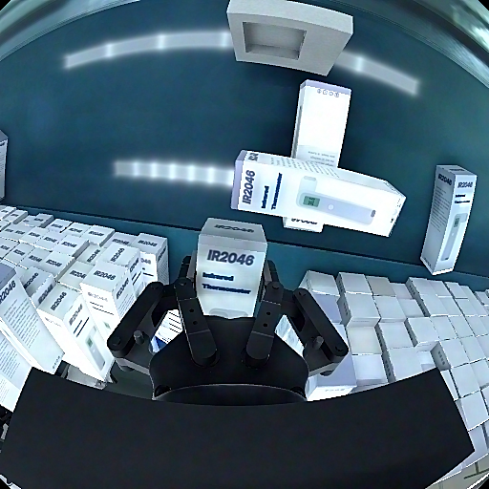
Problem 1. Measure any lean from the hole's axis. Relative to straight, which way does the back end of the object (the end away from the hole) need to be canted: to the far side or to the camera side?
Camera side
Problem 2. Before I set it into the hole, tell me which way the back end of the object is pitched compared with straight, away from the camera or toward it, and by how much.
Away from the camera by 6°
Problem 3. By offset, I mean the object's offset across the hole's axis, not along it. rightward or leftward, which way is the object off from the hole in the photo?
leftward
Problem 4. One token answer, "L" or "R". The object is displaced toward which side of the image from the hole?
L
